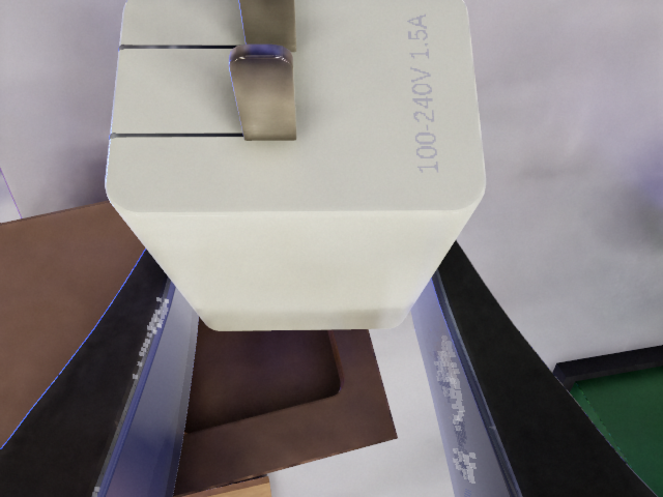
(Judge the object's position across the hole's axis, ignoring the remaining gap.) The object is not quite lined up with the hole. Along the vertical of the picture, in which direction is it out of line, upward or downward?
Upward

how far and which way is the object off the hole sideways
14.1 mm right

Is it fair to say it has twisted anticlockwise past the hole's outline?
No

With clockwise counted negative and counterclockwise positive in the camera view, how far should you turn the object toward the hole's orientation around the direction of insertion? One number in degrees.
+13°

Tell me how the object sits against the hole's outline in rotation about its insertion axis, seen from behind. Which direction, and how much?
Clockwise, 13 degrees

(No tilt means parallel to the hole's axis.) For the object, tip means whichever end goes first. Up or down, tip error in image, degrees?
Down 2°
